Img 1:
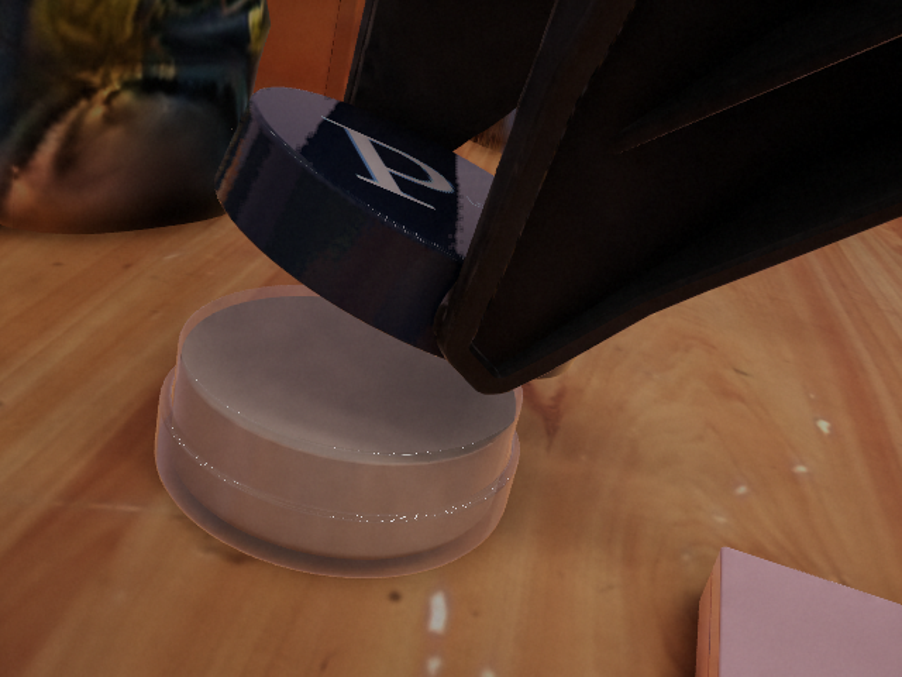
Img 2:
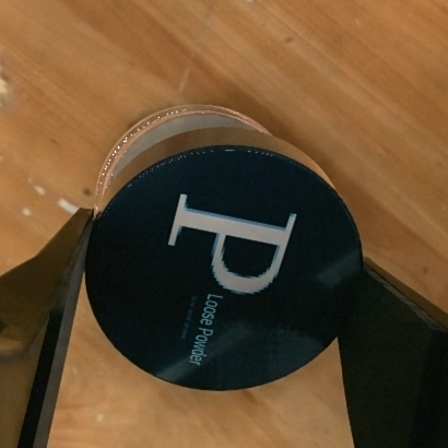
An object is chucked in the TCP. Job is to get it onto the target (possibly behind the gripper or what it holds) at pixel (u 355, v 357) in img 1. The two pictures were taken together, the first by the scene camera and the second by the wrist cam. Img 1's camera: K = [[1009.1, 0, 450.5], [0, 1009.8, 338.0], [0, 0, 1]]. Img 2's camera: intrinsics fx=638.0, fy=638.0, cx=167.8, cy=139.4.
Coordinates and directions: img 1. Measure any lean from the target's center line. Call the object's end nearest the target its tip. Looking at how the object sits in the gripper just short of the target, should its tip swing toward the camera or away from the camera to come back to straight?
Its tip should swing 3° away from the camera.
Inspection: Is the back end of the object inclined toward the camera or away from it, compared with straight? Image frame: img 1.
The back end is inclined 3° away from the camera.
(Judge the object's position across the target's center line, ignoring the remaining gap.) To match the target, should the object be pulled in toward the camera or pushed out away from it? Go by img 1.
Pulled in
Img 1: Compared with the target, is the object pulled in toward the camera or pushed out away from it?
Pushed out
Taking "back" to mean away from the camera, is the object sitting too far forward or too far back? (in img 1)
too far back
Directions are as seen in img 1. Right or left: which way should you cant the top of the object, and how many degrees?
Left, 16 degrees
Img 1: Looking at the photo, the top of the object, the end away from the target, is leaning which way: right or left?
right
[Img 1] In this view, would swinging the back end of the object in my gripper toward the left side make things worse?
No
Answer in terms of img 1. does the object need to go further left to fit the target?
yes
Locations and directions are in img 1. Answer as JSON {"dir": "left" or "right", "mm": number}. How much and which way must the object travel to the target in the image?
{"dir": "left", "mm": 4.2}
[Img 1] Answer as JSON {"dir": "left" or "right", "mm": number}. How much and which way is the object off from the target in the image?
{"dir": "right", "mm": 4.2}
